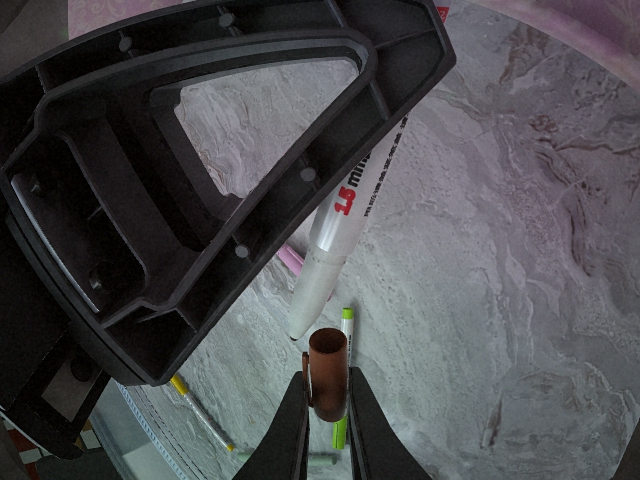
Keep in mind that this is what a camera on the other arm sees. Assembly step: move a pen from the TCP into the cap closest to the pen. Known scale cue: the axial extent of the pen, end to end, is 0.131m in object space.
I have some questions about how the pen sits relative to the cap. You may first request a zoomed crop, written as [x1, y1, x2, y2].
[180, 240, 370, 430]
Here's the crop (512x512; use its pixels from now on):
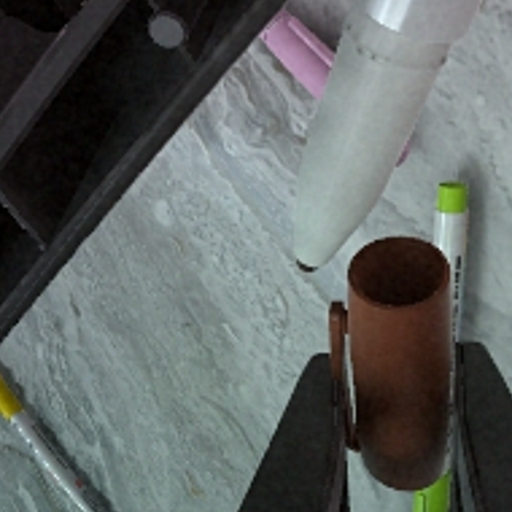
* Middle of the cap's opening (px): (399, 270)
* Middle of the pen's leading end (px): (305, 269)
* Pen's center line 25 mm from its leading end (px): (382, 72)
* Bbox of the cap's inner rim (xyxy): [354, 239, 444, 304]
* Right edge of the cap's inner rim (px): (444, 266)
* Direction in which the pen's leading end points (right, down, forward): [-0.30, 0.84, 0.46]
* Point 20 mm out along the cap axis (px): (394, 117)
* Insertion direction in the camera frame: [0.03, 0.88, 0.47]
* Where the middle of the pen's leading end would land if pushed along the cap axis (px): (308, 288)
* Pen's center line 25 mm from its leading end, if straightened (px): (278, 58)
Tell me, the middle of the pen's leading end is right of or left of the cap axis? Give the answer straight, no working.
Left
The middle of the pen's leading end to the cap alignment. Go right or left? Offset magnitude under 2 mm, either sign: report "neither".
Right
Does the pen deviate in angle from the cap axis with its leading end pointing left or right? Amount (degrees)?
Left, 20°
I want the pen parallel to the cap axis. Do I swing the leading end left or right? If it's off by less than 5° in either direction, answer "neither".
Right
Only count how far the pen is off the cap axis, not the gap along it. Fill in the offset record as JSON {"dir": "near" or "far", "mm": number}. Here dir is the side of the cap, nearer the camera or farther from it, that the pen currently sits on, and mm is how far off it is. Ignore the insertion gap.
{"dir": "near", "mm": 1.5}
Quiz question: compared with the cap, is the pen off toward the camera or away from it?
Toward it
